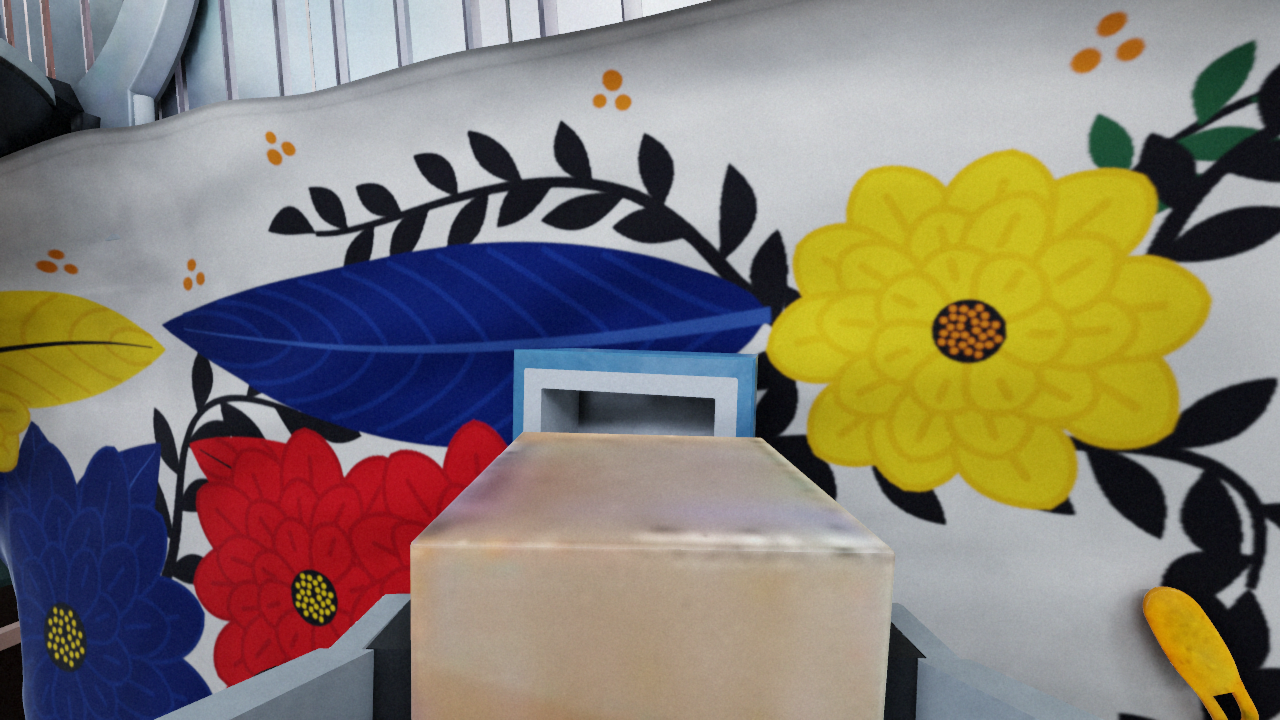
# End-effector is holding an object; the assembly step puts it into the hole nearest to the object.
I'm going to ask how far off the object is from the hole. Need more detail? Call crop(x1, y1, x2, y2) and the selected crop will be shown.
crop(370, 230, 860, 720)
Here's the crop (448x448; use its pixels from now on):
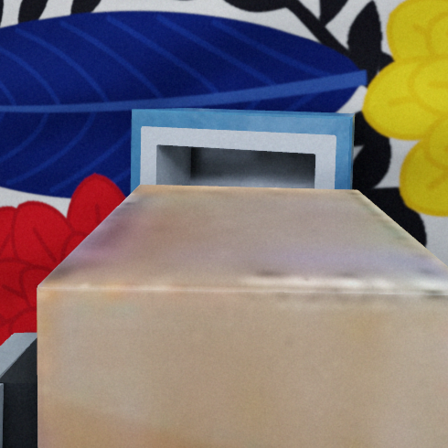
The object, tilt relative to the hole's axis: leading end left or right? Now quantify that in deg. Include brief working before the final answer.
Leading end at (246, 293)
30 mm back along its center line: (249, 365)
If it were straight, that would be at (207, 357)
The difference has a component of 40.5 px right
At about 4.77 px/mm, that's 40.5 / 4.77 = 8.5 mm
Its rear end leans asin(8.5 / 30) = 16° that way, so its leading end points left
So: Left, 16°
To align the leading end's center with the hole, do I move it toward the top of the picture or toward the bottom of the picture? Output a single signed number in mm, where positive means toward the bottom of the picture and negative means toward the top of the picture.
-5.5
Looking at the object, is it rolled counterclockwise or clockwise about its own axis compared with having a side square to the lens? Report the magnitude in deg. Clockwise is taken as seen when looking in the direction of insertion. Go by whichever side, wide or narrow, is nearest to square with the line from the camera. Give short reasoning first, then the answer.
Across its leading end, its midline runs from (137, 291) to (353, 295)
Square to the camera, that would run from (137, 298) to (353, 288)
So it's rolled about 4° clockwise
So: Clockwise, 4°
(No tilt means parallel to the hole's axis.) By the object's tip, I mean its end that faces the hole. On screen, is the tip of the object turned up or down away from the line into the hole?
up
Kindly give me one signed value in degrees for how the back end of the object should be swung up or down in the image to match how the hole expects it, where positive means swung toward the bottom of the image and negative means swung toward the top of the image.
-2°
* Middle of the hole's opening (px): (230, 231)
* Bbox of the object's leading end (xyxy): [136, 183, 358, 397]
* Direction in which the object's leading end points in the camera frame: [-0.02, -0.07, 1.00]
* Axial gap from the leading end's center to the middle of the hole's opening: 35.1 mm
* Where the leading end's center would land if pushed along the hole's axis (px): (272, 250)
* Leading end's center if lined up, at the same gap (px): (192, 267)
